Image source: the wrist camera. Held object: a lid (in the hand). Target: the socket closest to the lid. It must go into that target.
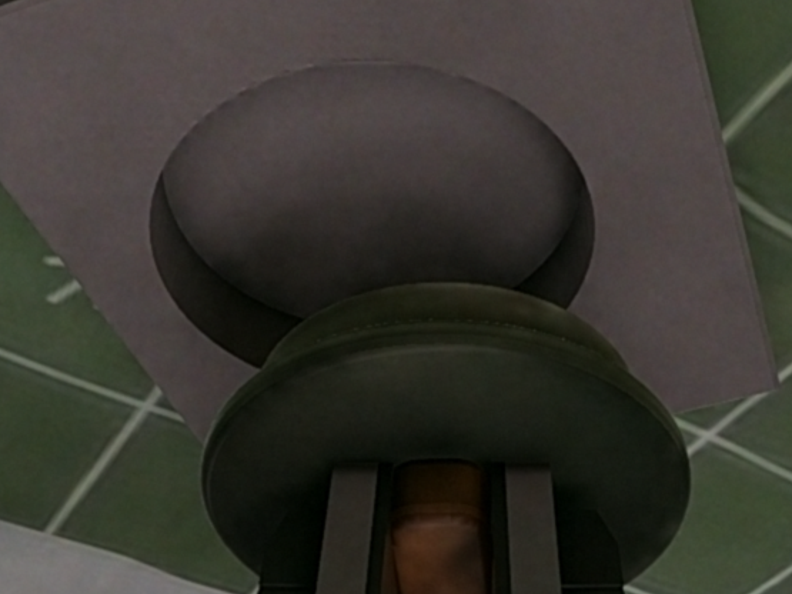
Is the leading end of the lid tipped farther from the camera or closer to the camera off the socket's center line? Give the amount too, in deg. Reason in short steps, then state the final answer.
Leading end at (445, 416)
20 mm back along its center line: (443, 548)
If it were straight, that would be at (451, 547)
The difference has a component of 1.1 px farther from the camera
At about 4.87 px/mm, that's 1.1 / 4.87 = 0.2 mm
Its rear end leans asin(0.2 / 20) = 1° that way, so its leading end points closer to the camera
Final answer: Closer, 1°
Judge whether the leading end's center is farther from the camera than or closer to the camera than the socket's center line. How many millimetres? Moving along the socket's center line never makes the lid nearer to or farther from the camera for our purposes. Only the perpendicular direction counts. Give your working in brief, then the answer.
Leading end at (445, 416), socket at (373, 247)
Gap along the axis ≈ 27.9 mm
Pushed straight in, it lands at (439, 266)
Its miss has a component of 20.4 px farther from the camera
Scale that way ≈ 5.14 px/mm
Offset = 20.4 / 5.14 = 4.0 mm
Final answer: Farther, 4.0 mm
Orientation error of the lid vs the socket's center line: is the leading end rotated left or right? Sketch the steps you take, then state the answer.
Leading end at (445, 416)
20 mm back along its center line: (443, 548)
If it were straight, that would be at (451, 547)
The difference has a component of 7.1 px left
At about 8.54 px/mm, that's 7.1 / 8.54 = 0.8 mm
Its rear end leans asin(0.8 / 20) = 2° that way, so its leading end points right
Final answer: Right
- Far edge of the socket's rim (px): (379, 392)
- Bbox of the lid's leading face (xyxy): [254, 280, 638, 525]
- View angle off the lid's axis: 51°
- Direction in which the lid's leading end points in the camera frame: [0.02, -0.71, 0.70]
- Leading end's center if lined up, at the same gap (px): (371, 397)
